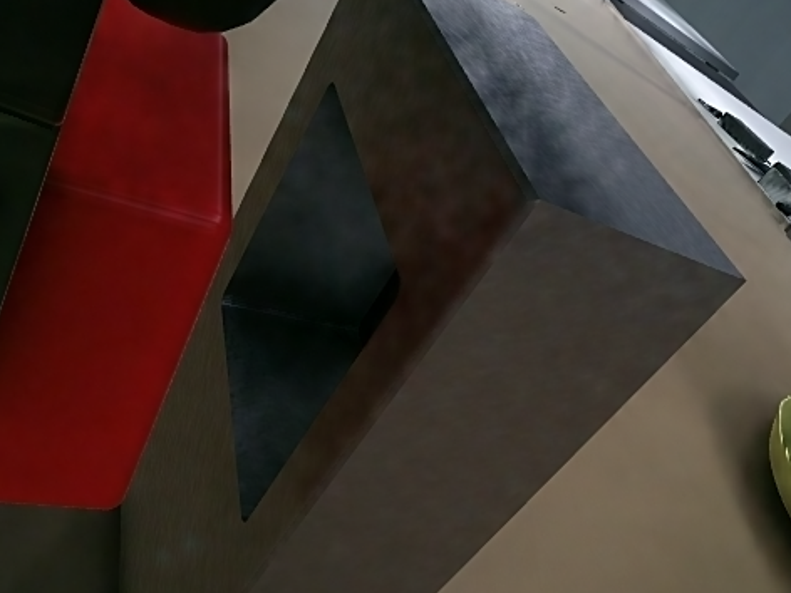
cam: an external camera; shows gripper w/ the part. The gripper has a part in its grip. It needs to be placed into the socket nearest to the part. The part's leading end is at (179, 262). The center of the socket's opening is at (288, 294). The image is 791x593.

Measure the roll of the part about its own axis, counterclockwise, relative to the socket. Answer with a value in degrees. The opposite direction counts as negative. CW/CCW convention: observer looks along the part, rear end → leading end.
2
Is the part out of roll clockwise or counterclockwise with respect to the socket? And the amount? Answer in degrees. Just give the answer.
Counterclockwise, 2°
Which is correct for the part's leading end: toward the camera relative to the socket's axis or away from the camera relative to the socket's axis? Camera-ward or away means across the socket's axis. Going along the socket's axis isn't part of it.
Toward
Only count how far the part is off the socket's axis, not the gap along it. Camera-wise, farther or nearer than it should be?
Nearer
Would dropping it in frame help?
Yes
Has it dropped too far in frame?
No
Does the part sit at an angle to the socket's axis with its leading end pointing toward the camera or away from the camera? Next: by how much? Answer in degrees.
Toward, 5°
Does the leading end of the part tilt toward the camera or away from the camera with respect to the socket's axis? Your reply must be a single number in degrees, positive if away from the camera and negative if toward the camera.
-5
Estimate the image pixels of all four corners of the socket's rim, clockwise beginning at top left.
(332, 77), (403, 288), (242, 527), (220, 298)
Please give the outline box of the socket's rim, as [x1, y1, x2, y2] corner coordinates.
[220, 77, 403, 527]
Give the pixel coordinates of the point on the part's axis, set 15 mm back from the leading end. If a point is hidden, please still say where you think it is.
(54, 233)
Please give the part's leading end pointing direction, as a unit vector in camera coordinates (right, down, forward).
[0.82, 0.21, 0.53]
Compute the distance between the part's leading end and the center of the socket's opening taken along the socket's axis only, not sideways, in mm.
17.5 mm
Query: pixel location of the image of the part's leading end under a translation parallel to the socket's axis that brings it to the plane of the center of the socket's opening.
(298, 289)
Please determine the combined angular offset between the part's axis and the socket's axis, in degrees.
5°
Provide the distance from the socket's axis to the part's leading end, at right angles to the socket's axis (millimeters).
3.5 mm
